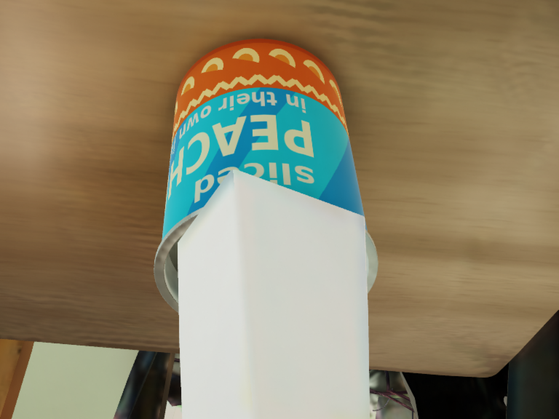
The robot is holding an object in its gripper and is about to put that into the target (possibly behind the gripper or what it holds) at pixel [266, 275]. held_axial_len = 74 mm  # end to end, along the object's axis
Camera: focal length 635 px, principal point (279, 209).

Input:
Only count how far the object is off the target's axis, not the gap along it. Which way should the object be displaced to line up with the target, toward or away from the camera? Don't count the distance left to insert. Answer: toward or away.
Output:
away
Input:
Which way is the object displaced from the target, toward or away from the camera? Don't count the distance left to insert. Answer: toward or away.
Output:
toward
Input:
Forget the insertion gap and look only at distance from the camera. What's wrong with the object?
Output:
Too close to the camera.
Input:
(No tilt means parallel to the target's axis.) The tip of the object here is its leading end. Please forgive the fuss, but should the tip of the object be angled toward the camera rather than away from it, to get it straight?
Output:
No
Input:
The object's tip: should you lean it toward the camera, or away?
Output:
away
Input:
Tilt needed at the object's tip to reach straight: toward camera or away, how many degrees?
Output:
Away, 5°
